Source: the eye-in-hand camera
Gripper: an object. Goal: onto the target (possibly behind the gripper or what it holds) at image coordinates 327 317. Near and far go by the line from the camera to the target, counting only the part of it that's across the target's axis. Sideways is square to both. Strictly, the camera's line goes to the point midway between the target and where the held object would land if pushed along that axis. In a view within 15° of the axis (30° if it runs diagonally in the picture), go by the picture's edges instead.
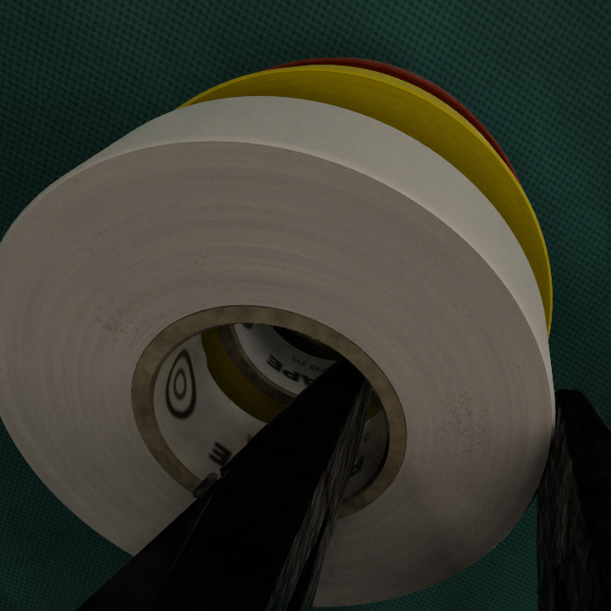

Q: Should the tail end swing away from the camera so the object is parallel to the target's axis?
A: no

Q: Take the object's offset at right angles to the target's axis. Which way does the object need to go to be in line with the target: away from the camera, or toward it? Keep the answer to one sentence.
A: It needs to go toward the camera.

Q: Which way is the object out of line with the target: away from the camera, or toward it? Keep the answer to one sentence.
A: It is out of line away from the camera.

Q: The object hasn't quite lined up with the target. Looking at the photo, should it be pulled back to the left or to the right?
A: It should be pulled back to the right.

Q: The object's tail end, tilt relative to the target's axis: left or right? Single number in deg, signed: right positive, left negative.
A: -1

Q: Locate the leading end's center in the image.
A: (301, 354)

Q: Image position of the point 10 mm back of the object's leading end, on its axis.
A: (285, 390)

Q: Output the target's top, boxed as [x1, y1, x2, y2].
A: [91, 71, 554, 504]

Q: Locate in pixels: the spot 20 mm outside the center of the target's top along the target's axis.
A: (311, 364)

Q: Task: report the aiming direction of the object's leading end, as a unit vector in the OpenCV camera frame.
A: [0.06, -0.58, 0.81]

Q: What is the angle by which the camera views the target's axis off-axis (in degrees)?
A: 21

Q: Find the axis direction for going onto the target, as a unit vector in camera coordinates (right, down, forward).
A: [-0.03, -0.44, 0.90]

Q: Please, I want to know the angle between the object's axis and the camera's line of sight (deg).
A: 35

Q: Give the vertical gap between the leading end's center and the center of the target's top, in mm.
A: 9.9

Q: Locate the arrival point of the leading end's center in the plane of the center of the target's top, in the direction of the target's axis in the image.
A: (309, 331)

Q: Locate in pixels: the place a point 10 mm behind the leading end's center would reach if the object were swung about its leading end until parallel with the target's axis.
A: (290, 380)
